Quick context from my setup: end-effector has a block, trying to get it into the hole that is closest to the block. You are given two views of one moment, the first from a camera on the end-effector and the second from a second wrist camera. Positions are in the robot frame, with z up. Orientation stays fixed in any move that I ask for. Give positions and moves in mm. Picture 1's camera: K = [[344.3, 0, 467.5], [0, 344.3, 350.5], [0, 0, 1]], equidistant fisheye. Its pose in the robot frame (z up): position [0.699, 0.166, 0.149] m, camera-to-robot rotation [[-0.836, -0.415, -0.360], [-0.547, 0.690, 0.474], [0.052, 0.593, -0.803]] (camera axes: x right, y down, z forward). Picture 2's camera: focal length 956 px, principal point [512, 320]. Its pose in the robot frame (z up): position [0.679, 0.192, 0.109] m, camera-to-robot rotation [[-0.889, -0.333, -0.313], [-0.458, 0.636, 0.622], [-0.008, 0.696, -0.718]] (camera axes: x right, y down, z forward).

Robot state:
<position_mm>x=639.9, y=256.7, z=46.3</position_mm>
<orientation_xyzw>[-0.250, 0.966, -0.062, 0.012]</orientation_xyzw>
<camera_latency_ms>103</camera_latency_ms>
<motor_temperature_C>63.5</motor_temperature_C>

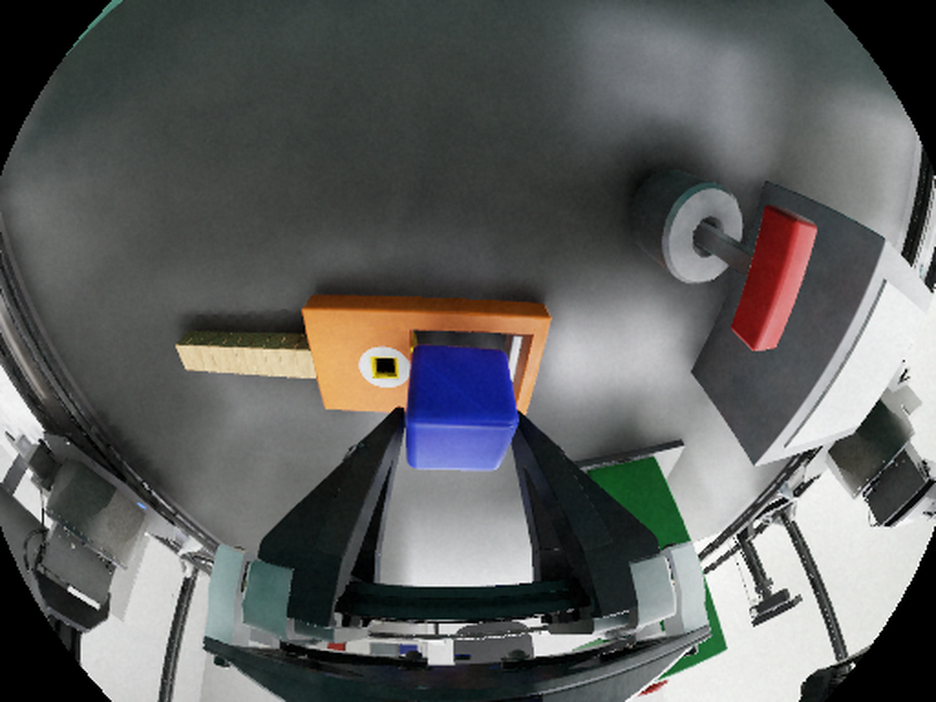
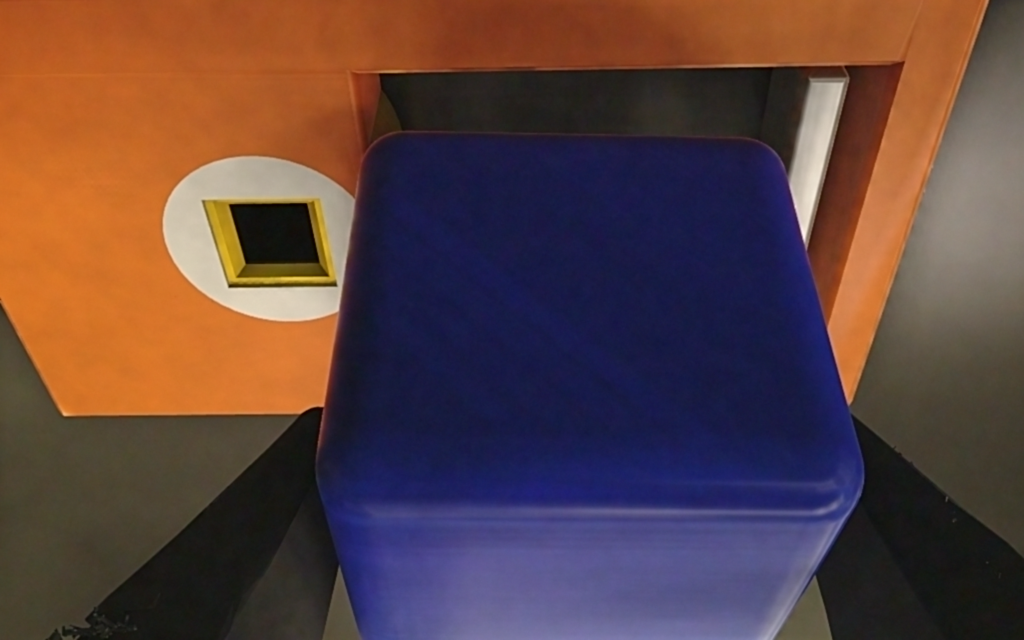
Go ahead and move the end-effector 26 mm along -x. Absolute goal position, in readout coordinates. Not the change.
x=613.9, y=256.7, z=46.3
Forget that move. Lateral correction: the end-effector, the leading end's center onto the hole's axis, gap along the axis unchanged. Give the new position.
x=633.6, y=255.6, z=46.3
